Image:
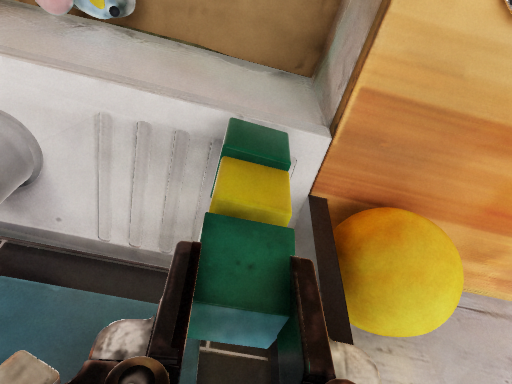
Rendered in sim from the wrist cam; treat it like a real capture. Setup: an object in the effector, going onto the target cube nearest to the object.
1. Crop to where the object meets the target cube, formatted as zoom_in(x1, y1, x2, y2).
zoom_in(90, 120, 350, 380)
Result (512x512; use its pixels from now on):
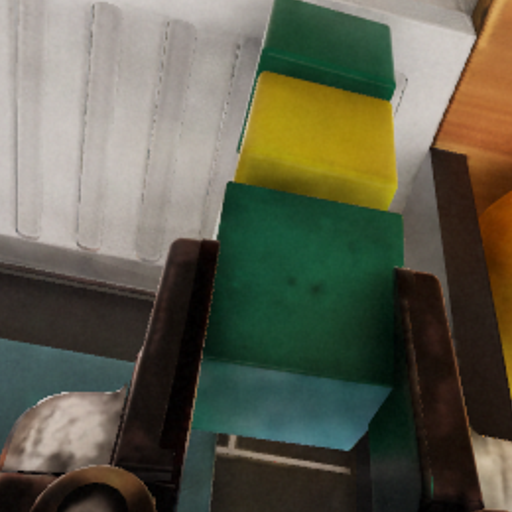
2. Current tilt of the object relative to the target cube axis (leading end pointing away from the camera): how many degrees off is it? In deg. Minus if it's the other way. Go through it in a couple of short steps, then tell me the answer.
Leading end at (297, 242)
20 mm back along its center line: (288, 351)
If it were straight, that would be at (289, 335)
The difference has a component of 18.8 px farther from the camera
At about 4.1 px/mm, that's 18.8 / 4.1 = 4.6 mm
Its tail end leans asin(4.6 / 20) = 13° that way, so its leading end points closer to the camera
Answer: -13
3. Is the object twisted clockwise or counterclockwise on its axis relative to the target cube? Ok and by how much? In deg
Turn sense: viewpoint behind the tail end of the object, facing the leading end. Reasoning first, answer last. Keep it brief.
Across its leading end, its midline runs from (215, 227) to (377, 257)
Matched to the target cube, that would run from (215, 227) to (377, 257)
So it's rolled about 0°
Answer: 0°
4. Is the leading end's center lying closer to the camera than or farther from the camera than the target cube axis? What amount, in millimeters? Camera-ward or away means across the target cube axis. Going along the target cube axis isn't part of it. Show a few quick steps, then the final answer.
Leading end at (297, 242), target cube at (301, 229)
Gap along the axis ≈ 8.9 mm
Pushed straight on, it lands at (301, 208)
Its miss has a component of 20.1 px closer to the camera
Scale that way ≈ 3.95 px/mm
Offset = 20.1 / 3.95 = 5.1 mm
Answer: 5.1 mm closer
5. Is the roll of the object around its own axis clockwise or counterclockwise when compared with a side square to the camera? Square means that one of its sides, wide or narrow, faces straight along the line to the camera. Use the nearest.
Clockwise
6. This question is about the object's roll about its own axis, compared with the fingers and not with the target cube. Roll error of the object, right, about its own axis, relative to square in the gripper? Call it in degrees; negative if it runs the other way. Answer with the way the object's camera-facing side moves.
4
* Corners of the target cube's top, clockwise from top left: (240, 152), (398, 188), (353, 294), (213, 265)
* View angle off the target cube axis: 44°
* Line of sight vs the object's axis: 58°
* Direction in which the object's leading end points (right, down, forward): [0.05, -0.76, 0.65]
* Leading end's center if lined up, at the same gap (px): (298, 263)
